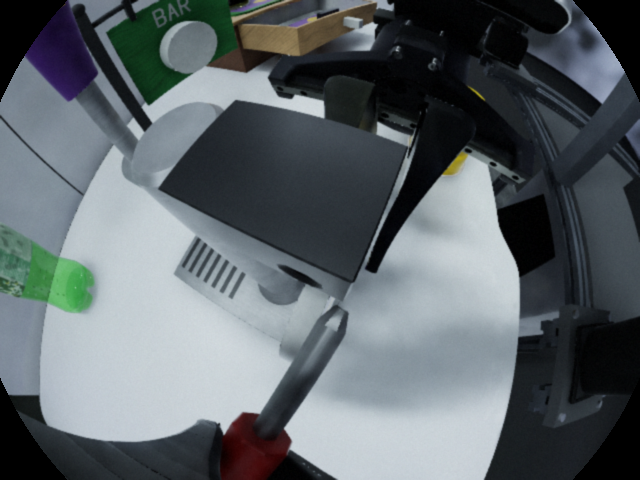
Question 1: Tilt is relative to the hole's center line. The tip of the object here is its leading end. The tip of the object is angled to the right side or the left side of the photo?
It is angled to the right side.

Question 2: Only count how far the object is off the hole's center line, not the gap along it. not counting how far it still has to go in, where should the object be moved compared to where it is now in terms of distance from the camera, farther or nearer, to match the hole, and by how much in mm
nearer, 3.7 mm

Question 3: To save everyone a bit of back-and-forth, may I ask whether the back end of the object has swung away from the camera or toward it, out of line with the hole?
Away

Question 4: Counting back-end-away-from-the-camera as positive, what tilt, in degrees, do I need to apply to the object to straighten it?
-12 degrees

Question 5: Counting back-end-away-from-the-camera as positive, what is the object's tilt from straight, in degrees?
12 degrees

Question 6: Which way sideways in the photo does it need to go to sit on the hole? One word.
left
